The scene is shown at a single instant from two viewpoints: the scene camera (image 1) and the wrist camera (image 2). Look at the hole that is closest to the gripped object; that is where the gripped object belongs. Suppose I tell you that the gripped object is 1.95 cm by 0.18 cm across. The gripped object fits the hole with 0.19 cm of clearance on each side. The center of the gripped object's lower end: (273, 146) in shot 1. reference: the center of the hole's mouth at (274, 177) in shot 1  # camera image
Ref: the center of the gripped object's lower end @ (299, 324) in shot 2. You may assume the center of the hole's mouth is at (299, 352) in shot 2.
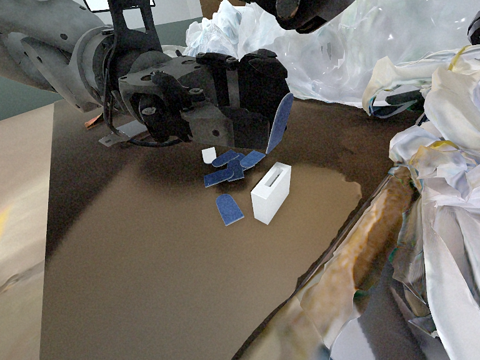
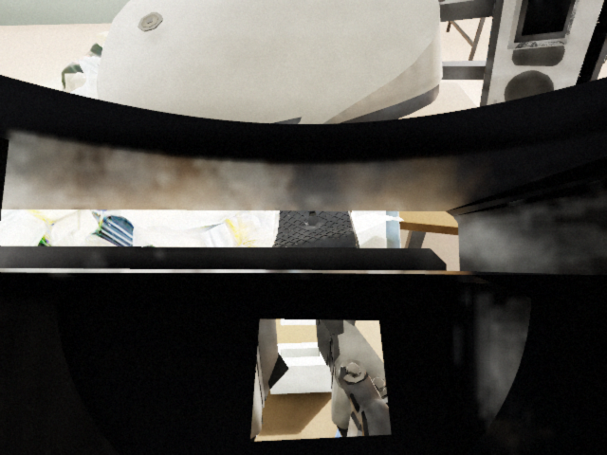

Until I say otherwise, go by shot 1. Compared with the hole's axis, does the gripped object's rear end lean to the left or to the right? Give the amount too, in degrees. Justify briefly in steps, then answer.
Leading end at (273, 146)
30 mm back along its center line: (284, 106)
If it were straight, that would be at (273, 103)
The difference has a component of 11.2 px to the right
At about 1.79 px/mm, that's 11.2 / 1.79 = 6.3 mm
Its rear end leans asin(6.3 / 30) = 12° that way, so its leading end points to the left
Answer: 12 degrees right
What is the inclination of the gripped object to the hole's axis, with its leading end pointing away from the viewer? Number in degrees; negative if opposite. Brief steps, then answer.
Leading end at (273, 146)
30 mm back along its center line: (284, 106)
If it were straight, that would be at (273, 103)
The difference has a component of 2.7 px toward the viewer
At about 0.69 px/mm, that's 2.7 / 0.69 = 3.9 mm
Its rear end leans asin(3.9 / 30) = 7° that way, so its leading end points away from the viewer
Answer: 7
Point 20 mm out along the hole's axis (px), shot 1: (274, 158)
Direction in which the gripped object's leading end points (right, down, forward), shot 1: [-0.05, 0.59, 0.80]
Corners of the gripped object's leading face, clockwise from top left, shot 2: (280, 323), (317, 322), (317, 324), (280, 325)
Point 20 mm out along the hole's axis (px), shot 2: (299, 334)
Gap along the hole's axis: 30.3 mm
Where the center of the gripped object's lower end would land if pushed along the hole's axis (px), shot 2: (300, 352)
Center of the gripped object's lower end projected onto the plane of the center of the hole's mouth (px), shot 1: (273, 177)
